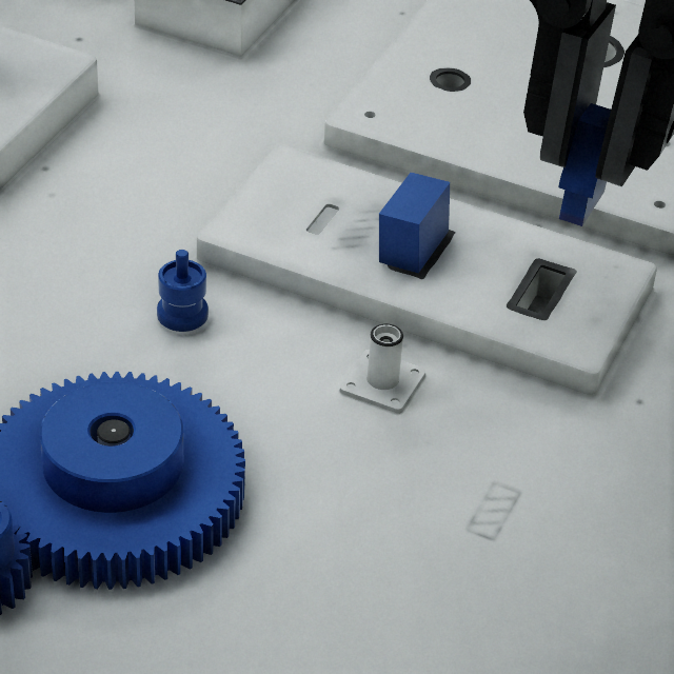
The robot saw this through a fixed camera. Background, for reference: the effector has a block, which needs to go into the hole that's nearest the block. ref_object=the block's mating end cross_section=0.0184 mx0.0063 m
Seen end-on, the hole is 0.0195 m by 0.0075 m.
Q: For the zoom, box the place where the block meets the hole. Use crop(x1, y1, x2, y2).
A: crop(384, 60, 674, 350)
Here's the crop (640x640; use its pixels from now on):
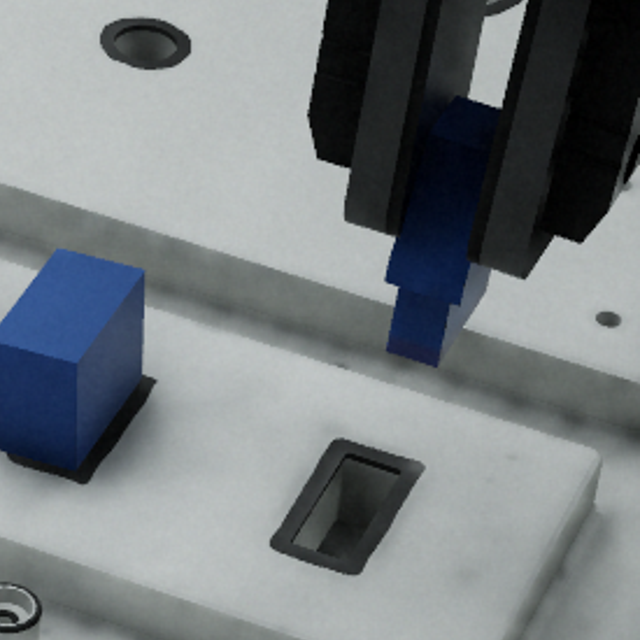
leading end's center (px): (436, 320)
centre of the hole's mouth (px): (346, 506)
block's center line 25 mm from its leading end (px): (474, 137)
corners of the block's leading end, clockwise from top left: (436, 274), (486, 290), (437, 368), (385, 351)
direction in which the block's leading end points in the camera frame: [-0.09, 0.78, 0.62]
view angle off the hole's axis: 51 deg
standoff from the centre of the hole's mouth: 29.0 mm
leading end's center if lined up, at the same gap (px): (376, 315)
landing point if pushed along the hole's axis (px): (404, 510)
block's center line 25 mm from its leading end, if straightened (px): (466, 143)
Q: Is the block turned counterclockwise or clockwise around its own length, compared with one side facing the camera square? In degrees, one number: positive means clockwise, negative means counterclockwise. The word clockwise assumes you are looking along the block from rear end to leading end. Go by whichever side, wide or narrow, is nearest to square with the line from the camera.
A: +12
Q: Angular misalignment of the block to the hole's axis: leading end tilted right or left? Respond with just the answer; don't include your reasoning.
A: left
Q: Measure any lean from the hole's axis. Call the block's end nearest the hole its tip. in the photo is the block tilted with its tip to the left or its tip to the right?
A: left
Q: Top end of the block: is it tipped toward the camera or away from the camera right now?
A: away
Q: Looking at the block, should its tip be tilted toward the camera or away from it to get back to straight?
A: away
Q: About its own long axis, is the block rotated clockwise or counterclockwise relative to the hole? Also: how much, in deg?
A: 0 deg
